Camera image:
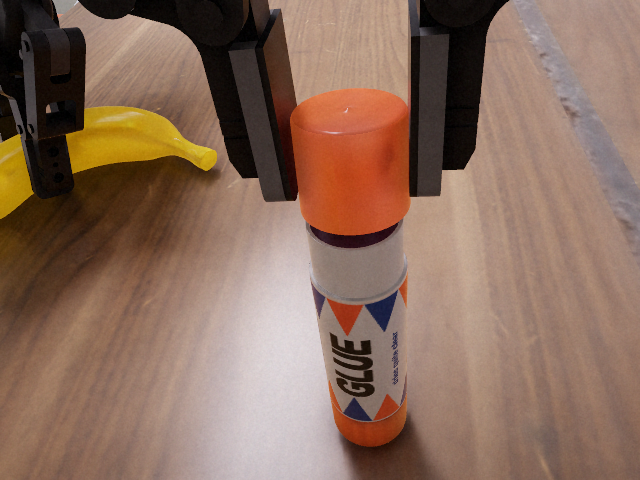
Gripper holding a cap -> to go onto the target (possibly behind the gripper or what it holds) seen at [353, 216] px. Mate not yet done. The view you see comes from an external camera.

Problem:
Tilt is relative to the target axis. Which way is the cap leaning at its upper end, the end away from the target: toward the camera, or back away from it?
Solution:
Back away from it

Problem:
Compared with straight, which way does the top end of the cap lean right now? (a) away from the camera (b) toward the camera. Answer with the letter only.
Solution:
a
